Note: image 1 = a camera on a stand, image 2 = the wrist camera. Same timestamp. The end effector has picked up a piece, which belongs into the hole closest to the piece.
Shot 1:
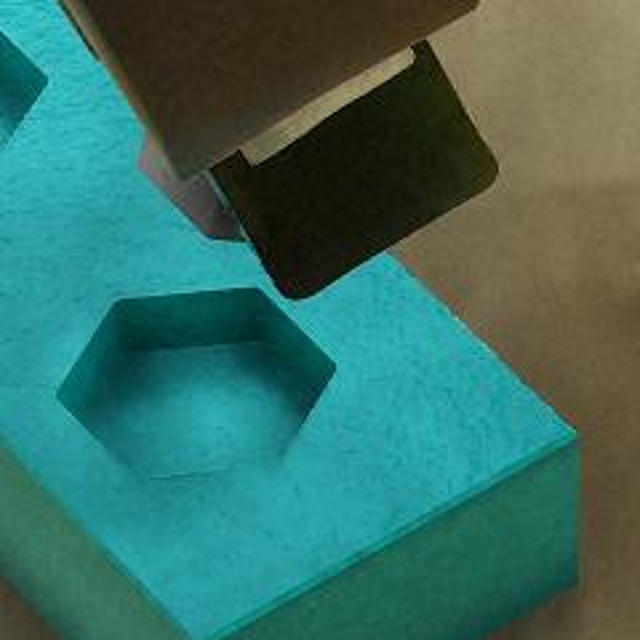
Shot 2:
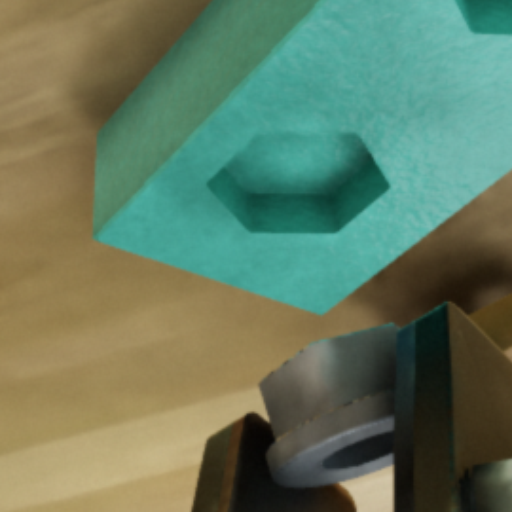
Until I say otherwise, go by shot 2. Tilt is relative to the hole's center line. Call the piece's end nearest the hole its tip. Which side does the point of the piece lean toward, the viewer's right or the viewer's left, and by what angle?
The viewer's left, 12°
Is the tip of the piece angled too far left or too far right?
Too far left
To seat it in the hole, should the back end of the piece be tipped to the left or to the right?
left
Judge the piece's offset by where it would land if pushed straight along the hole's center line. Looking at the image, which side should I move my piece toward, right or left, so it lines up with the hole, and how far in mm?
Left, 2.5 mm
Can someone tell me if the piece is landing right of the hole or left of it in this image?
It's landing right of it.
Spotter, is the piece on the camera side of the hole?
No
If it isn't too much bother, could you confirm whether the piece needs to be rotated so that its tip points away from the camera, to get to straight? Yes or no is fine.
Yes
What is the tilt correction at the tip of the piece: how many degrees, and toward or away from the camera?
11° away from the camera
